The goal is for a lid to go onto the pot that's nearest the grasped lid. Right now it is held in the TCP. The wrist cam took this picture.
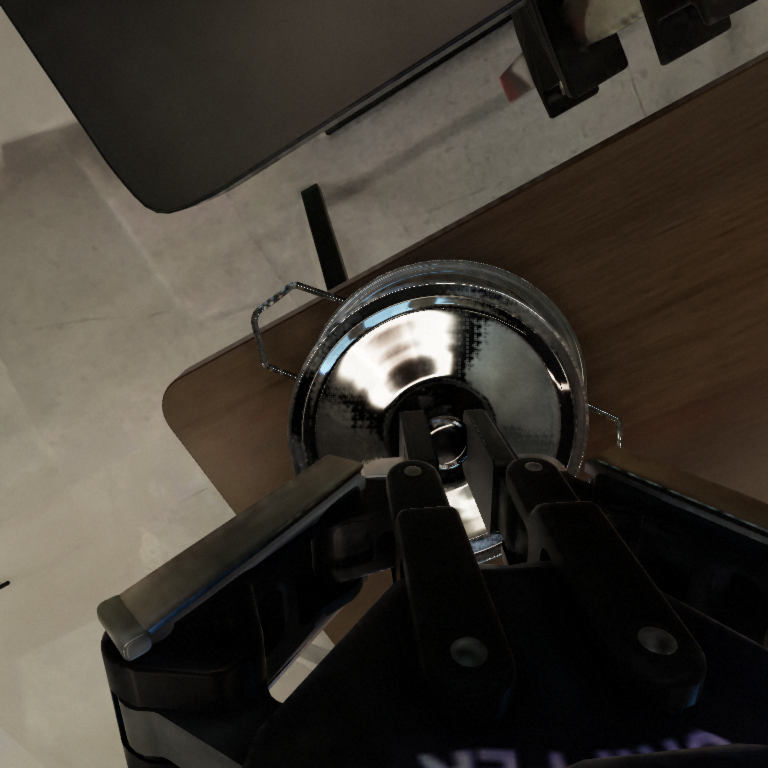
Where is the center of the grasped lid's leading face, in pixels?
[439, 431]
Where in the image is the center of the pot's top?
[443, 400]
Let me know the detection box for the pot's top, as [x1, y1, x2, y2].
[304, 259, 586, 517]
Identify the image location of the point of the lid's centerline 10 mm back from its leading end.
[443, 441]
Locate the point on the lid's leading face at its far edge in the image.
[458, 564]
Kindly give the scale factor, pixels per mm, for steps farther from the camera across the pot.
2.6
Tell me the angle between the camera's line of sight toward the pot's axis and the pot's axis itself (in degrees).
24
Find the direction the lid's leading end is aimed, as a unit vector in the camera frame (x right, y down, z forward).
[-0.05, -0.22, 0.97]
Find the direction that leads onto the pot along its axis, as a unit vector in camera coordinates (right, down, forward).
[0.04, -0.38, 0.93]
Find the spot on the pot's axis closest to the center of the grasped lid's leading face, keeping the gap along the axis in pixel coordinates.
[447, 422]
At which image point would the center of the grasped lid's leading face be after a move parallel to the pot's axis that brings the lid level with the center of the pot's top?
[436, 409]
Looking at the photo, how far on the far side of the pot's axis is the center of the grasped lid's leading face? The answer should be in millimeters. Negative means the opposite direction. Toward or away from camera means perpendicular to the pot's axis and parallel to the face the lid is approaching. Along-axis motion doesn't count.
3.1
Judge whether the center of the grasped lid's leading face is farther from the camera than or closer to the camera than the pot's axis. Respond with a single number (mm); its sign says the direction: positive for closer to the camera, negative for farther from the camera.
-3.1
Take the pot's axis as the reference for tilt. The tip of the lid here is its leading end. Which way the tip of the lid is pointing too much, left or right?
It points too much to the left.
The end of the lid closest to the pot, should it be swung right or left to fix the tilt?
It should be swung right.
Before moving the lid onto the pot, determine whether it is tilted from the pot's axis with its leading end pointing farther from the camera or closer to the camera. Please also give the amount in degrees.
9 degrees farther
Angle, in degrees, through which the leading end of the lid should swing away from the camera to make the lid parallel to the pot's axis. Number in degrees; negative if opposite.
-9
